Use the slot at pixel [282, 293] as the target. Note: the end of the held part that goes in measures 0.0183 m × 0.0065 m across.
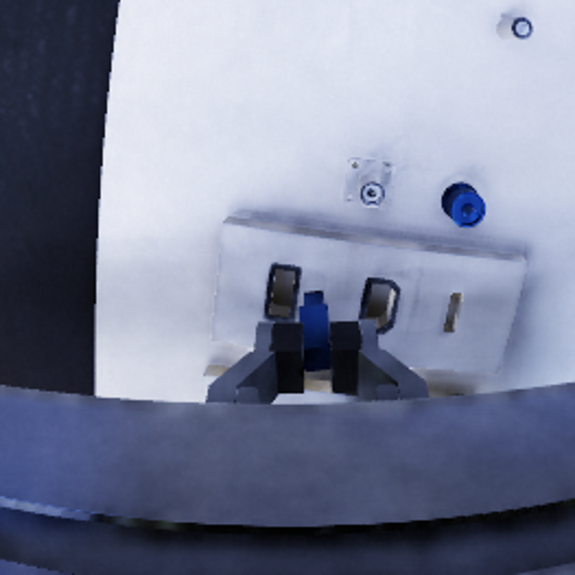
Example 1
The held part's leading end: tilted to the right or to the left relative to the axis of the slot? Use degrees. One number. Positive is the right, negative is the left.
-1
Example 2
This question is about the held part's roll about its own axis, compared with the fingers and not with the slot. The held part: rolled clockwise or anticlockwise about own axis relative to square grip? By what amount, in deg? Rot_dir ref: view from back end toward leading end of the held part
Anticlockwise, 7 degrees
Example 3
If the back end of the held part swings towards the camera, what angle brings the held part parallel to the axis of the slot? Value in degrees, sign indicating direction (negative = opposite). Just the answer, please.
9
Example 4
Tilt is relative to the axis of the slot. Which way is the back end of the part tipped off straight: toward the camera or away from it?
The back end is tipped away from the camera.
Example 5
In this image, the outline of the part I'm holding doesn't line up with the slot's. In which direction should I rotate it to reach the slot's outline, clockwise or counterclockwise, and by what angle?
Clockwise, 16°.
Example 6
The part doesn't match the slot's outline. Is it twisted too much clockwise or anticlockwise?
anticlockwise
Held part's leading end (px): (317, 312)
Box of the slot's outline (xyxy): [268, 268, 296, 318]
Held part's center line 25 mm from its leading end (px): (317, 356)
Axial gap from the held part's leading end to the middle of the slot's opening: 13 mm
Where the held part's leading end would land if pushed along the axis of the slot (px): (317, 297)
